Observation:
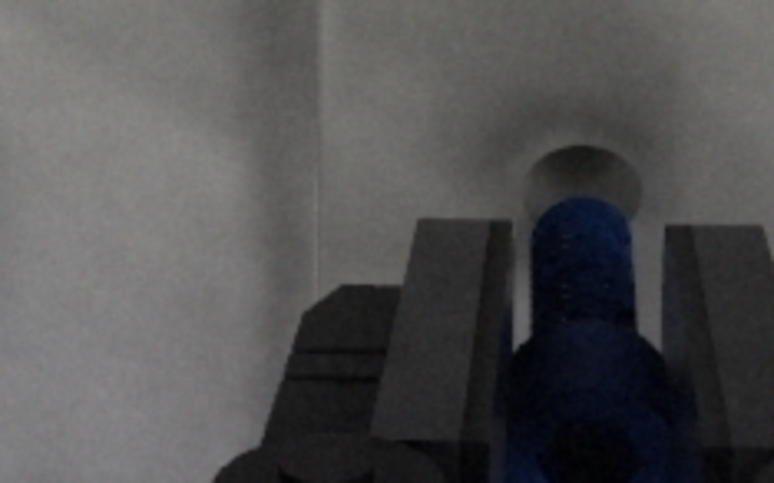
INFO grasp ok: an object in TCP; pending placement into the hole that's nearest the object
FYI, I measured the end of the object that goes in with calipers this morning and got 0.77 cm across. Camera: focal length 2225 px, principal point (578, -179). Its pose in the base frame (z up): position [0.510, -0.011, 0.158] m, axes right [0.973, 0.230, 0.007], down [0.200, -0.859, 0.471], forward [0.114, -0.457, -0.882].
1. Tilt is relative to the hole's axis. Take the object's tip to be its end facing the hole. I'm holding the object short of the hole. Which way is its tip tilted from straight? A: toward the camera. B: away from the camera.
B
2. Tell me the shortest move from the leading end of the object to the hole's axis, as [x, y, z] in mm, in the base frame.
[-0.7, 3.1, 0.0]
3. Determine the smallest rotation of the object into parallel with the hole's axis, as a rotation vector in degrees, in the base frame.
[5, 0, 0]
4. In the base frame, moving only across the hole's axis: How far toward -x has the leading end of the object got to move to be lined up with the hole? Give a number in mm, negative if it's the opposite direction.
+1
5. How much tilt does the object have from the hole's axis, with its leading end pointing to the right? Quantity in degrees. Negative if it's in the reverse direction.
-0.8
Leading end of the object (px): (581, 238)
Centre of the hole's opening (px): (581, 196)
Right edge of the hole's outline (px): (639, 195)
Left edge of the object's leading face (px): (530, 239)
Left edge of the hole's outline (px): (522, 196)
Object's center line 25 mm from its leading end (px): (588, 447)
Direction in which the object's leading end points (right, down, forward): [-0.02, -0.39, 0.92]
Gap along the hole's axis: 1 mm
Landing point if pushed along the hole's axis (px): (580, 228)
